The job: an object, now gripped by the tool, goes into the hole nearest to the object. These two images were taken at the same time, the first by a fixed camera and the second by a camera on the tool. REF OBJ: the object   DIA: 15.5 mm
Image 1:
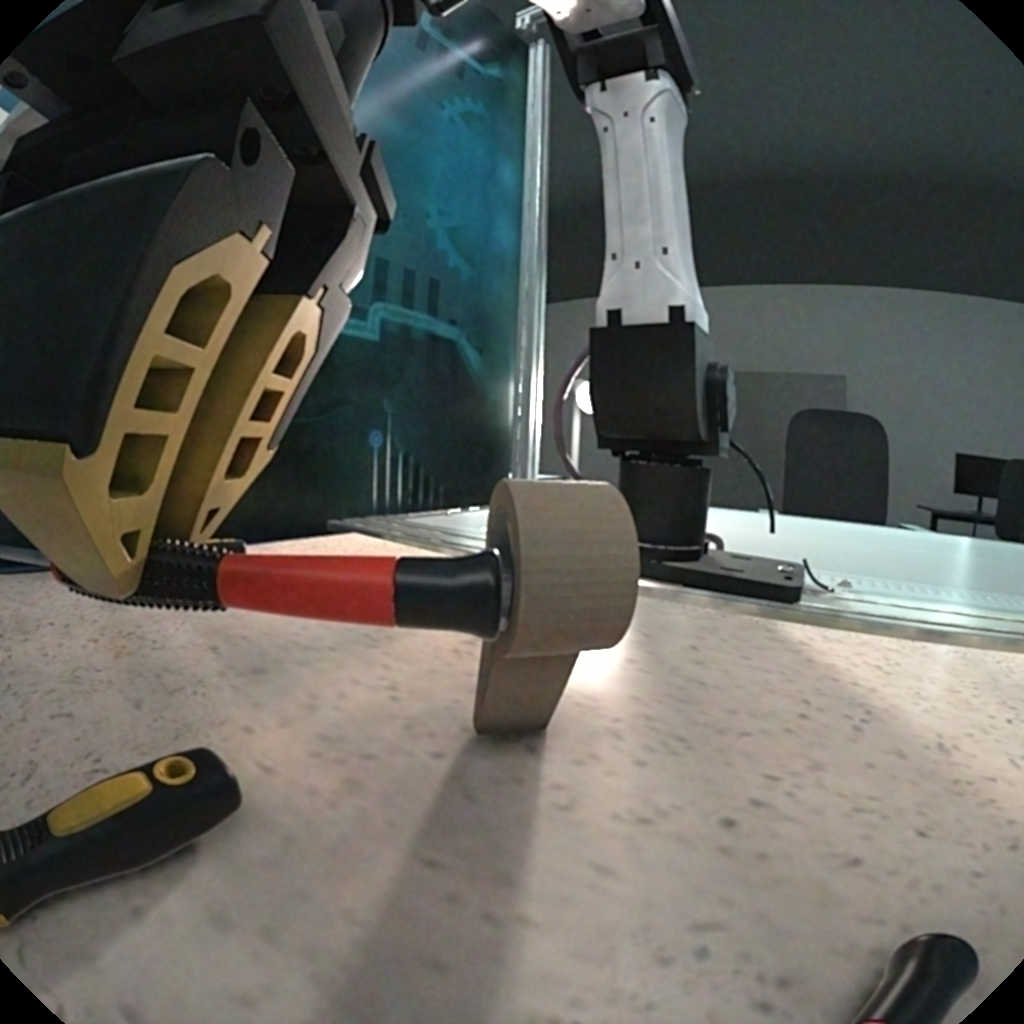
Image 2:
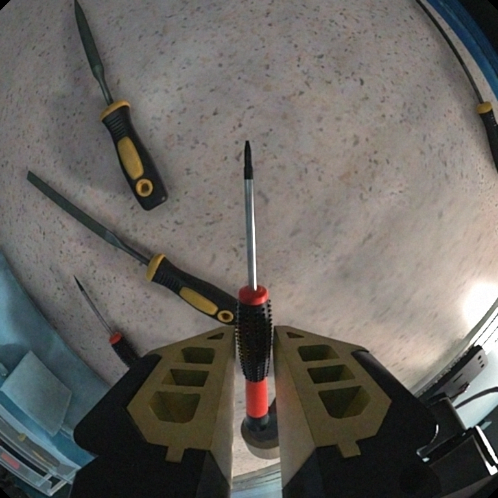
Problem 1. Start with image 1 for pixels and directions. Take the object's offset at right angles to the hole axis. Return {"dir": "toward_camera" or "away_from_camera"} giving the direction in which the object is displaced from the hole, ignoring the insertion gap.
{"dir": "toward_camera"}
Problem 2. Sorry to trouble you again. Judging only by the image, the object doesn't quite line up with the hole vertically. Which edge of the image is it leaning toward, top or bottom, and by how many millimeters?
Bottom, 4.7 mm
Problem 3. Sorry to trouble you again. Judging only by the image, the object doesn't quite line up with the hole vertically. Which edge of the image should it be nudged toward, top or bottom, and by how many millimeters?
Top, 4.7 mm
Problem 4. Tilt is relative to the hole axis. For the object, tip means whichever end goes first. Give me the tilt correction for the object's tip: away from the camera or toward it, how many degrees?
Away from the camera, 7°
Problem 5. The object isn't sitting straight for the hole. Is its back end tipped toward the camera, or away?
Away
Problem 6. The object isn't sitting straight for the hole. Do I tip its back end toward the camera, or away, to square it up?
Toward
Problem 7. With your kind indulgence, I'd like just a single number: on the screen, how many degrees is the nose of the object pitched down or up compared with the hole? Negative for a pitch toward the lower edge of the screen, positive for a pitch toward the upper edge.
-2°
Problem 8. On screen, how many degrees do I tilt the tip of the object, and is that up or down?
2°, up
